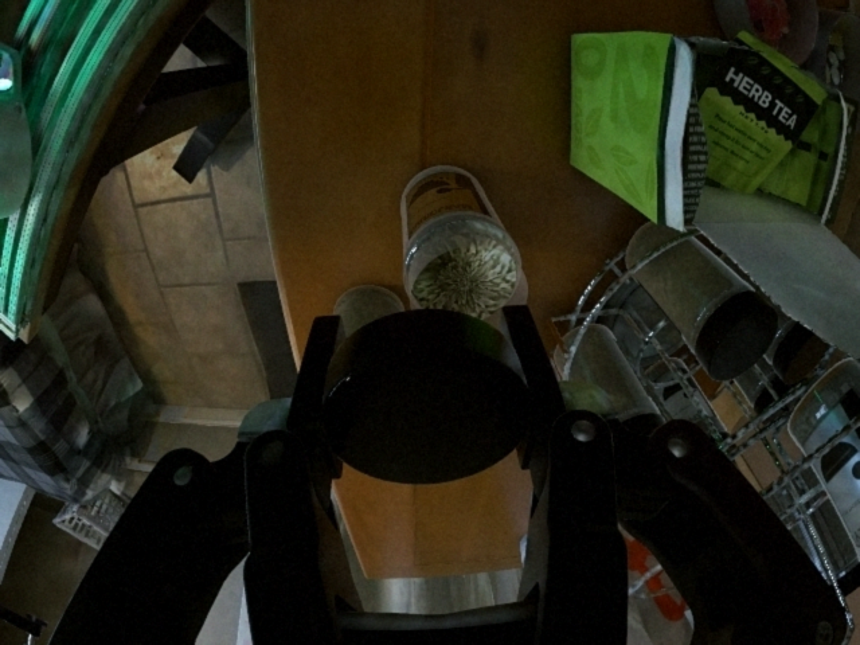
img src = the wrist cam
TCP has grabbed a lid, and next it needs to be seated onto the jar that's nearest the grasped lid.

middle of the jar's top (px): (465, 282)
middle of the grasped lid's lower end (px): (424, 388)
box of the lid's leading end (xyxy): [326, 308, 520, 446]
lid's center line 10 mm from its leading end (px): (427, 422)
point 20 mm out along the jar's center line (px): (474, 316)
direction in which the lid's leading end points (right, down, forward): [-0.07, -0.59, 0.80]
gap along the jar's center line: 56.4 mm
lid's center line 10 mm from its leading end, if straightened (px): (427, 423)
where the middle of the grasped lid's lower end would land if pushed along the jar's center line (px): (413, 265)

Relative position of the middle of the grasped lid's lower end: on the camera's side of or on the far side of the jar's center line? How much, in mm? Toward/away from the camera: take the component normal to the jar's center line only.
camera's side, 10.5 mm
